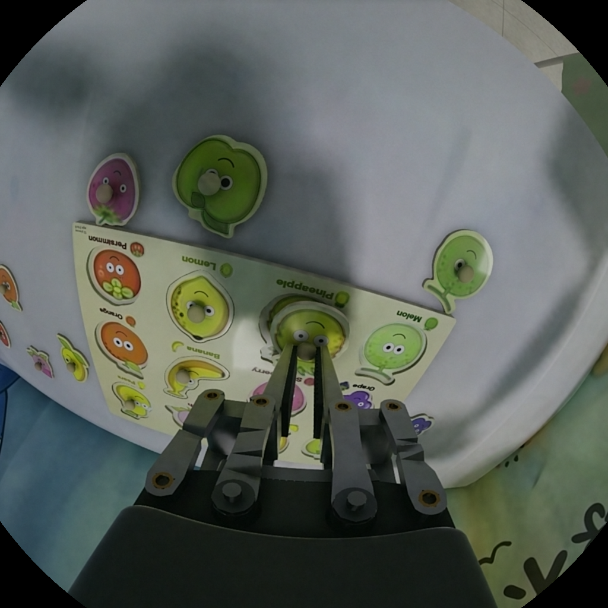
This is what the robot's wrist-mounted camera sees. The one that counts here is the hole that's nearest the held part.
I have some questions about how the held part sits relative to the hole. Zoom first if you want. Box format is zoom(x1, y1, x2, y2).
zoom(200, 210, 400, 410)
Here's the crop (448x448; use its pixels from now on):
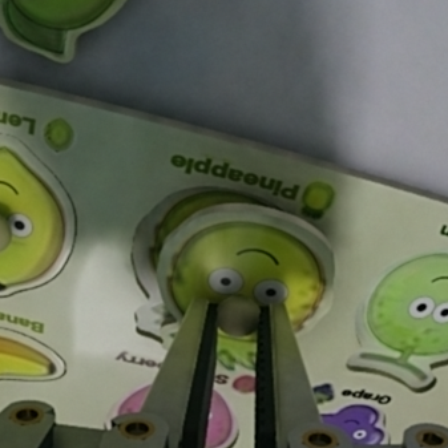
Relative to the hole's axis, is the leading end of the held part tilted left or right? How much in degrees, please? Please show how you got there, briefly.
Leading end at (241, 296)
10 mm back along its center line: (239, 320)
If it were straight, that would be at (242, 317)
The difference has a component of 2.4 px left
At about 3.64 px/mm, that's 2.4 / 3.64 = 0.7 mm
Its back end leans asin(0.7 / 10) = 4° that way, so its leading end points right
Final answer: 4 degrees right
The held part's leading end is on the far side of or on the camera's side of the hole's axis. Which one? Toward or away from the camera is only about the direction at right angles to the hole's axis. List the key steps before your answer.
Leading end at (241, 296), hole at (210, 282)
Gap along the axis ≈ 9.8 mm
Pushed straight in, it lands at (240, 276)
Its miss has a component of 5.5 px towards the camera
Scale that way ≈ 2.69 px/mm
Offset = 5.5 / 2.69 = 2.0 mm
Final answer: Camera's side
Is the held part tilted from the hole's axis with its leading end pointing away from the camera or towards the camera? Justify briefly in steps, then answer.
If it were straight, the held part would be seen about 37° from end-on
It's seen about 42° from end-on
Its back end leans 42 - 37 = 5° away from the camera, so its leading end points towards the camera
Final answer: Towards
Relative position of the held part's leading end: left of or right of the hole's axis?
Right
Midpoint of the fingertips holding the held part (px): (237, 339)
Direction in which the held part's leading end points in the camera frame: [0.06, -0.55, 0.83]
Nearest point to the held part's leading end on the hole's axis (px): (209, 301)
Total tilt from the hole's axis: 7 degrees
